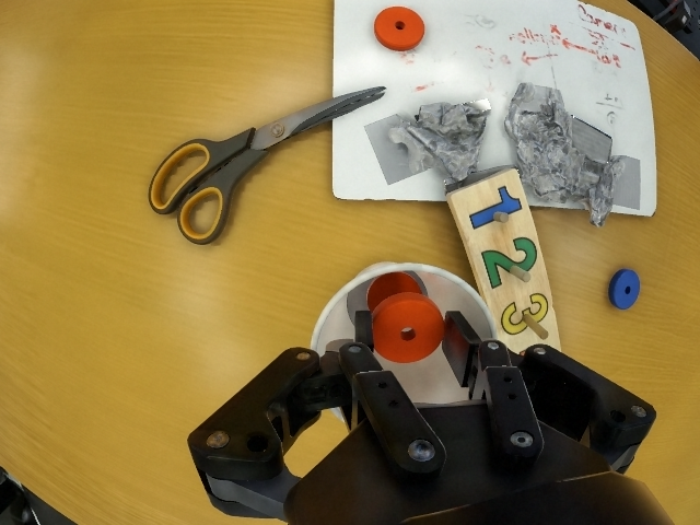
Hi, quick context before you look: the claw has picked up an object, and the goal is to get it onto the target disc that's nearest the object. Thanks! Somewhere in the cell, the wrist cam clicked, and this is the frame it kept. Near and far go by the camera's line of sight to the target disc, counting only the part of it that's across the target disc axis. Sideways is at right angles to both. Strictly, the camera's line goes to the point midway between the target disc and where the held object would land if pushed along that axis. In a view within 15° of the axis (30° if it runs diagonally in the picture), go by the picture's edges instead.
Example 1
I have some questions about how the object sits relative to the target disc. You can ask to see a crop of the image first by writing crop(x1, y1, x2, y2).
crop(350, 260, 480, 390)
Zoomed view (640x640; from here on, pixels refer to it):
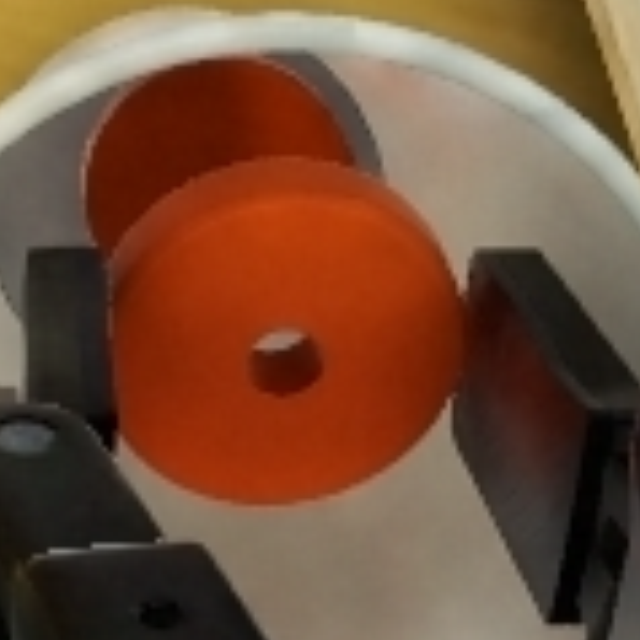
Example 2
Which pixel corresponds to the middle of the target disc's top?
(221, 195)
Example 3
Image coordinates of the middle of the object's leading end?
(272, 313)
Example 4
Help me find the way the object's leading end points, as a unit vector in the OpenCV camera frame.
[0.01, -0.36, 0.93]
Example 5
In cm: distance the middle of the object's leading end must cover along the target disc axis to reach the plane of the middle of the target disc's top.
Unclear from this far: probably 4.10 to 6.50 cm. A closer look would settle it.
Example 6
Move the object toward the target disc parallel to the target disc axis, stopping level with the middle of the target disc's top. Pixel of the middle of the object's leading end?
(217, 181)
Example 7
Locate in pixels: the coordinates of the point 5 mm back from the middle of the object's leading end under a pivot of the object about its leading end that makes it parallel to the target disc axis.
(279, 329)
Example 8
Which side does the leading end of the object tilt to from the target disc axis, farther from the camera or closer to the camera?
Closer
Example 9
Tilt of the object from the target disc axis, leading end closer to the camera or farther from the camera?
Closer
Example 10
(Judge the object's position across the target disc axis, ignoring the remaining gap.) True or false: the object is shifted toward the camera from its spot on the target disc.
True
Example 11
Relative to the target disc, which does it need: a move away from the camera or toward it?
away
